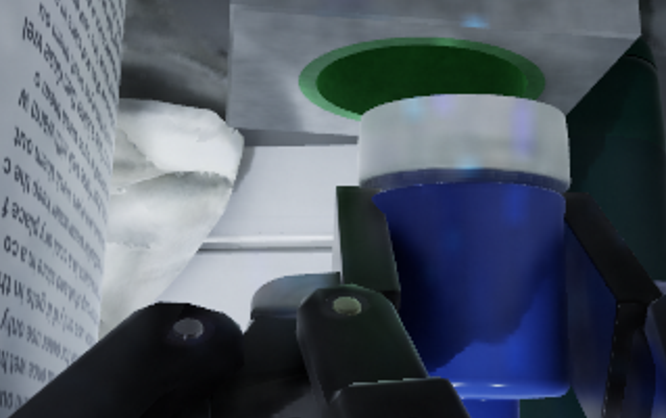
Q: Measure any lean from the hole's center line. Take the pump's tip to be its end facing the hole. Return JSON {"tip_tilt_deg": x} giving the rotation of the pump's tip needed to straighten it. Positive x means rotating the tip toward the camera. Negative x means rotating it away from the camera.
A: {"tip_tilt_deg": -5}

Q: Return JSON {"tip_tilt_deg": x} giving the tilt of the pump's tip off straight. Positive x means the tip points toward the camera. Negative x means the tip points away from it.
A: {"tip_tilt_deg": 5}

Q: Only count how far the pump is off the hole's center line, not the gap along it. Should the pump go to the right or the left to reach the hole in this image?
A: The left
